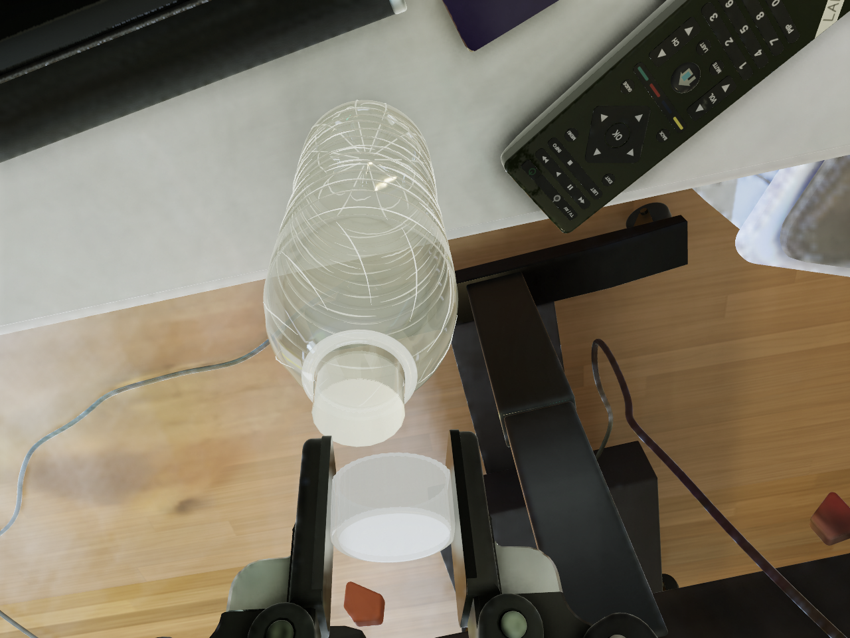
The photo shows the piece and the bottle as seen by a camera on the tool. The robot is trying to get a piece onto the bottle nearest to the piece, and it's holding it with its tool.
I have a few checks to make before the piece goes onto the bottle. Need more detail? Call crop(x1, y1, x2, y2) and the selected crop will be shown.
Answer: crop(230, 270, 510, 550)
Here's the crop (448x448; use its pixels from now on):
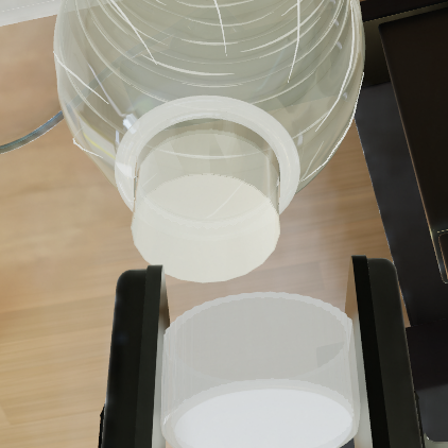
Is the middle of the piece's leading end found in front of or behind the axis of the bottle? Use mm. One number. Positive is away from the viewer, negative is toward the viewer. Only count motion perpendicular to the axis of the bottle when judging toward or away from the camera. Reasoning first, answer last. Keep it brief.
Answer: Leading end at (260, 342), bottle at (206, 230)
Gap along the axis ≈ 18.9 mm
Pushed straight on, it lands at (257, 251)
Its miss has a component of 21.9 px away from the viewer
Scale that way ≈ 4.48 px/mm
Offset = 21.9 / 4.48 = 4.9 mm
=> 4.9
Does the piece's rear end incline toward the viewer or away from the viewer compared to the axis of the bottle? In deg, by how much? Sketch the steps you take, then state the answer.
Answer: If it were straight, the piece would be seen about 49° from end-on
It's seen about 62° from end-on
Its rear end leans 62 - 49 = 13° away from the viewer, so its leading end points toward the viewer
=> Away, 13°
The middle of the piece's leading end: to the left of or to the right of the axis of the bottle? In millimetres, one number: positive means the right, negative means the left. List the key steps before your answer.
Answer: Leading end at (260, 342), bottle at (206, 230)
Gap along the axis ≈ 18.9 mm
Pushed straight on, it lands at (257, 251)
Its miss has a component of 51.4 px to the right
Scale that way ≈ 6.15 px/mm
Offset = 51.4 / 6.15 = 8.4 mm
=> 8.4
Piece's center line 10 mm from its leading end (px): (262, 406)
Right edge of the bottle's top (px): (280, 229)
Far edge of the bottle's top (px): (207, 283)
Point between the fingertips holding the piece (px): (259, 293)
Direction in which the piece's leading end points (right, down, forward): [-0.07, -0.73, 0.68]
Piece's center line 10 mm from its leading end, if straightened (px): (261, 398)
